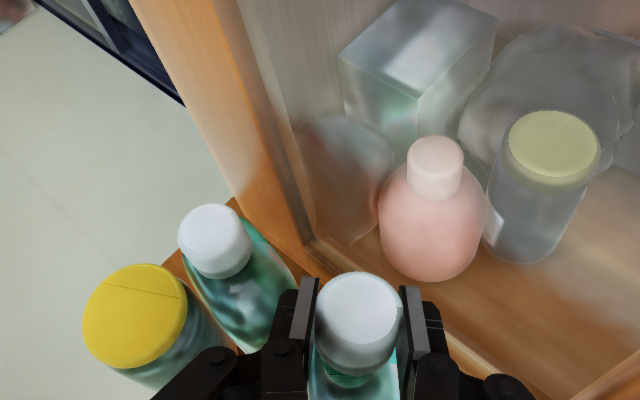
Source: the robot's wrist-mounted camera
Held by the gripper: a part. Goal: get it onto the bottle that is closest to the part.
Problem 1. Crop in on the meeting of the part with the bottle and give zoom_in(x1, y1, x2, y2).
zoom_in(300, 260, 440, 400)
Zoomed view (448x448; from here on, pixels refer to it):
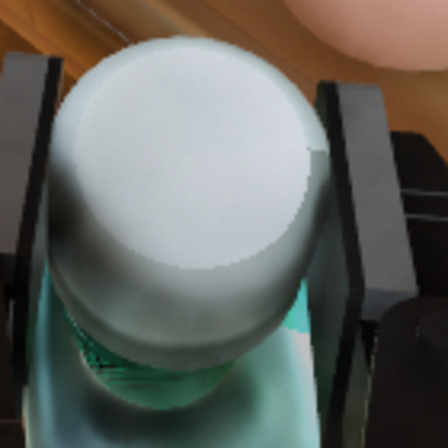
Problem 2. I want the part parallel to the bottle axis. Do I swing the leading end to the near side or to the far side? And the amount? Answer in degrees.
far side, 1.6 deg
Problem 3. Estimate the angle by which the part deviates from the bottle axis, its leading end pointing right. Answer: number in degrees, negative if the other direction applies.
-10.0
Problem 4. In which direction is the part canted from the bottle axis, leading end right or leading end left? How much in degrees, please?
left, 10.0 deg
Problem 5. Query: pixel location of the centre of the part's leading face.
(175, 237)
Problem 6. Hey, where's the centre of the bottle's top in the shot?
(144, 277)
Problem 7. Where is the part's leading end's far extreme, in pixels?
(136, 120)
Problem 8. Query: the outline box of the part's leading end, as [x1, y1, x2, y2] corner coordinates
[45, 117, 307, 369]
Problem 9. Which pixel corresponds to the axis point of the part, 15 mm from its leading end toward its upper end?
(185, 187)
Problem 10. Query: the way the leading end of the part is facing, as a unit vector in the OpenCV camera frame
[-0.02, 0.58, 0.81]
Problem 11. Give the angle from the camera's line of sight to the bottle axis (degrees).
16.4 deg
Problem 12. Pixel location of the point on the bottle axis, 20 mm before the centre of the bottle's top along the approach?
(127, 229)
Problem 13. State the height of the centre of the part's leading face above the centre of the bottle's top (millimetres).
14 mm
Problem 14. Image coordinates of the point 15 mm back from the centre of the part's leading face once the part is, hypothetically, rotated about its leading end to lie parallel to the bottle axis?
(164, 197)
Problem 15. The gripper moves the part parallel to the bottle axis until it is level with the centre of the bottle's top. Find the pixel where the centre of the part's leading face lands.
(185, 271)
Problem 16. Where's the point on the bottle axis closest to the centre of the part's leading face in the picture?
(132, 244)
